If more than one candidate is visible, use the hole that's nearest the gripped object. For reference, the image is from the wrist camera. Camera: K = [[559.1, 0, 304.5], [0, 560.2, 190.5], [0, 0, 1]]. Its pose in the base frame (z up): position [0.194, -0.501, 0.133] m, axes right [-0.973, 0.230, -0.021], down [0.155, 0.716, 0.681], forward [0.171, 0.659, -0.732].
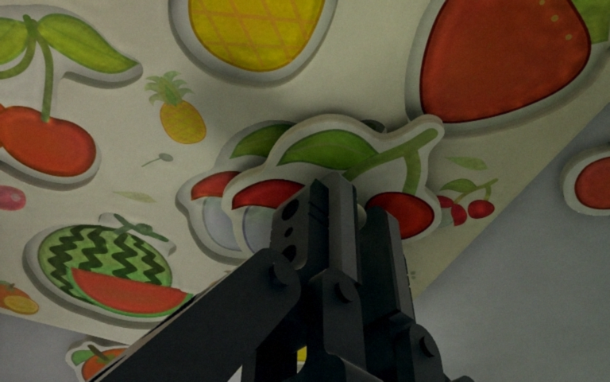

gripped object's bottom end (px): x=332, y=192
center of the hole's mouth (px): x=283, y=198
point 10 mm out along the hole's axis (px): x=282, y=221
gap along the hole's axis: 3.2 mm
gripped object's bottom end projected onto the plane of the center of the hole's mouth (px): x=332, y=185
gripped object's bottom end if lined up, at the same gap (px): x=283, y=205
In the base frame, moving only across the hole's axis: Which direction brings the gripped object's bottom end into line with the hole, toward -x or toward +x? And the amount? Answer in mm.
+x, 15.9 mm
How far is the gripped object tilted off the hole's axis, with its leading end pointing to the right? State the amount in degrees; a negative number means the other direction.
1
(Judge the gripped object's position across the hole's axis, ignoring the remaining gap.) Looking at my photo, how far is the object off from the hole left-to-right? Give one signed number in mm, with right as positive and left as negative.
+14.9 mm
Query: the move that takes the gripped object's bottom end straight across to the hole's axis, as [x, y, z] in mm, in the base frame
[15.9, 1.9, 0.0]
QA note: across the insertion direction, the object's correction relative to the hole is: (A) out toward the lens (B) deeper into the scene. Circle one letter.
B
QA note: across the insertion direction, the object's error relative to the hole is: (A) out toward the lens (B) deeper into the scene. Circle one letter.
A
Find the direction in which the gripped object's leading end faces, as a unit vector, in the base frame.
[-0.02, 0.00, -1.00]
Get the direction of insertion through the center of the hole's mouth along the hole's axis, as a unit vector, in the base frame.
[0.00, 0.00, -1.00]
